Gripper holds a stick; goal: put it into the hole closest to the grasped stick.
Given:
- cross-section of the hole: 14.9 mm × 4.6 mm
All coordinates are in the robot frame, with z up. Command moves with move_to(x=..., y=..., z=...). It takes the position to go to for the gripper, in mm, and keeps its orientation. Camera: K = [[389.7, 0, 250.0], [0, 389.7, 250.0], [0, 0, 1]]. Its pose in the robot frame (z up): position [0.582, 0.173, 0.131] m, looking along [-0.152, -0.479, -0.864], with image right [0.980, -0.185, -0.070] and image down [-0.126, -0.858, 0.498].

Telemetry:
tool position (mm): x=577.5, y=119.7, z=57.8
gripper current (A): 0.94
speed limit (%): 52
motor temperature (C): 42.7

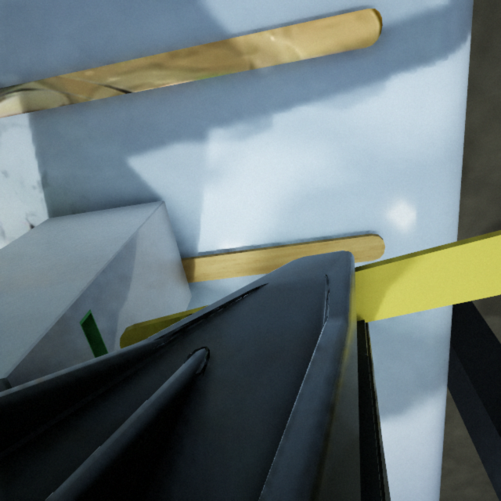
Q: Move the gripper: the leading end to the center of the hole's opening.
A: move_to(x=573.8, y=124.4, z=60.5)

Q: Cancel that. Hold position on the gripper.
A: move_to(x=577.5, y=119.7, z=57.8)
